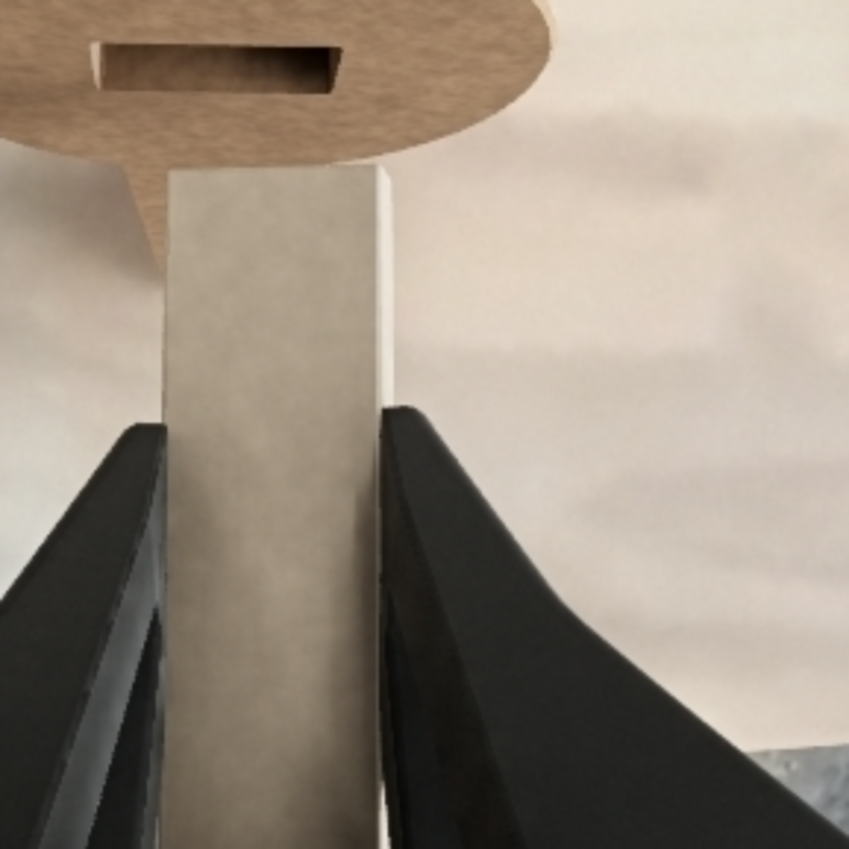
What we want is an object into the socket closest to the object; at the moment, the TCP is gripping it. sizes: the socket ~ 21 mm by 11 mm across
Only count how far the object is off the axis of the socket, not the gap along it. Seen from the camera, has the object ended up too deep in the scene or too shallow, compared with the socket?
Too deep
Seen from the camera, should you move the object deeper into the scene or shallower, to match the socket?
Shallower
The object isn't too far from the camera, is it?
Yes, it is.
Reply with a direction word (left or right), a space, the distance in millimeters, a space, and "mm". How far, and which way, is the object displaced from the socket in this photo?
right 6 mm
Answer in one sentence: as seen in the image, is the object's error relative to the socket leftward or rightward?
Its error is rightward.
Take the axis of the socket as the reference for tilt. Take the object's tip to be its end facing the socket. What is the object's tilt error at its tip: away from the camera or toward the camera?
The tip is off by 7° toward the camera.
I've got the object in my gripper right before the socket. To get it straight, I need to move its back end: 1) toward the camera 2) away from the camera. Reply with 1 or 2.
1
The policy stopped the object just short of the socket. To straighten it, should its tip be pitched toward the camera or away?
Its tip should be pitched away from the camera.
